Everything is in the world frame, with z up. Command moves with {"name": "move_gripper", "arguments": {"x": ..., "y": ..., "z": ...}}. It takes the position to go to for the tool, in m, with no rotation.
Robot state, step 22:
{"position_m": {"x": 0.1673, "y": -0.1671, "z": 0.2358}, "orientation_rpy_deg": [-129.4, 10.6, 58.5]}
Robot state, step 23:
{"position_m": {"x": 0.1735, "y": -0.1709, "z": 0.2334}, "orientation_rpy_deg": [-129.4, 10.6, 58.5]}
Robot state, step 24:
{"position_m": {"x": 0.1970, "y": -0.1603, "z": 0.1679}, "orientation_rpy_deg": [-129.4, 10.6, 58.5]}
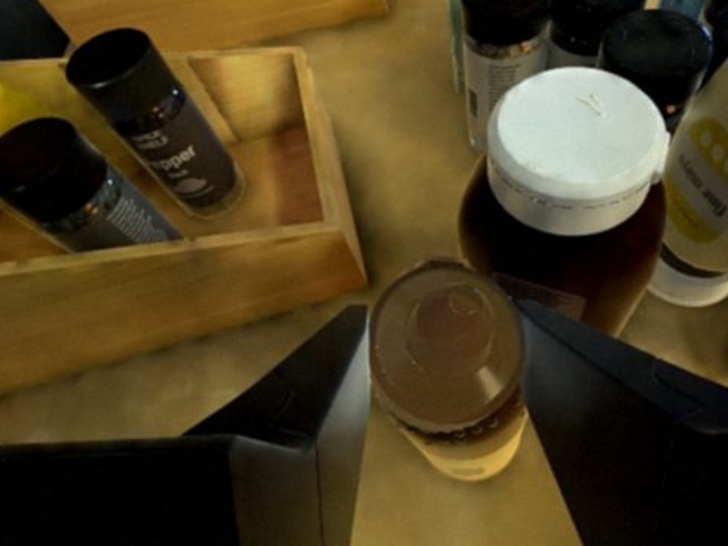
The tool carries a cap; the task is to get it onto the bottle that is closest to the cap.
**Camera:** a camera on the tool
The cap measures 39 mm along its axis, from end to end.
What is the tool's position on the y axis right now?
-0.1603
